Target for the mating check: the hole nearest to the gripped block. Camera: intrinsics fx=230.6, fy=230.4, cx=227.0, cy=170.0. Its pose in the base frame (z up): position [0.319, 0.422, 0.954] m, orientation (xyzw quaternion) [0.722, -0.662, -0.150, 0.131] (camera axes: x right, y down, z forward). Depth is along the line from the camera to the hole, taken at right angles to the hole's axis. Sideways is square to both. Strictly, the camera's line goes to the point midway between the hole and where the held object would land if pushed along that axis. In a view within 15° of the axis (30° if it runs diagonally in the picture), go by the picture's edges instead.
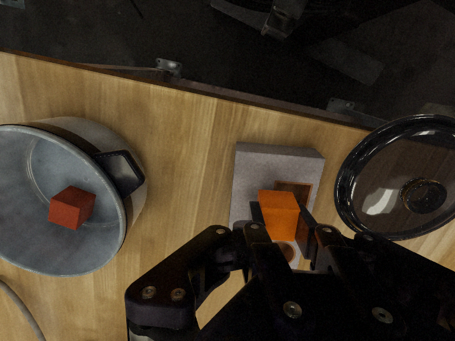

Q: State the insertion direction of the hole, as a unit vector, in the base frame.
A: [0.00, 0.00, -1.00]

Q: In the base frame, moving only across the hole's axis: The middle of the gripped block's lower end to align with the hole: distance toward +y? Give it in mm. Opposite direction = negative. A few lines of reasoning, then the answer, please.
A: Move to the right ≈ 14.7 mm, along [0.43, -0.90, 0.00]
Move further from the camera ≈ 5.2 mm, along [-0.90, -0.43, 0.00]
y: 14.7 × -0.9 + 5.2 × -0.43 = -15.5 mm
=> -15.5

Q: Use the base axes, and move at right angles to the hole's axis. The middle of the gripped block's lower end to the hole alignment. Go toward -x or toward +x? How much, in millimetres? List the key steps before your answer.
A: Move to the right ≈ 14.7 mm, along [0.43, -0.90, 0.00]
Move further from the camera ≈ 5.2 mm, along [-0.90, -0.43, 0.00]
x: 14.7 × 0.43 + 5.2 × -0.9 = 1.6 mm
=> 1.6 mm +x

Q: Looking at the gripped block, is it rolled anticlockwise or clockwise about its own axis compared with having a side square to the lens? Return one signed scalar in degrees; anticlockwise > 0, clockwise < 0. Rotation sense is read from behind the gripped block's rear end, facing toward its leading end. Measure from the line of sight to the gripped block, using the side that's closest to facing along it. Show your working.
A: Across its leading end, its midline runs from (256,203) to (289,206)
Square to the camera, that would run from (256,208) to (289,201)
So it's rolled about 20° clockwise
=> -20

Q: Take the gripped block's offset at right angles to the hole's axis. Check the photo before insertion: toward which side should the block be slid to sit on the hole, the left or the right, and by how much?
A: The right, 14.7 mm

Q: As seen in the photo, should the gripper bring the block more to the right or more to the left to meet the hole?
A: It should bring it more to the right.

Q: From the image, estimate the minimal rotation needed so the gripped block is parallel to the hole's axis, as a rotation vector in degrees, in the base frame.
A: [0, 0, 0]
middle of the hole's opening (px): (290,198)
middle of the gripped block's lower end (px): (273,205)
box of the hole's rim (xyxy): [271, 182, 310, 214]
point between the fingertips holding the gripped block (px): (274,214)
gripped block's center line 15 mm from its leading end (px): (275,216)
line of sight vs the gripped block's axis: 32°
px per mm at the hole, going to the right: 1.3
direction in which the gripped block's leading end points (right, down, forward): [0.05, -0.38, 0.92]
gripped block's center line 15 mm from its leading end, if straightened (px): (275,216)
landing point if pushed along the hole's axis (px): (271,198)
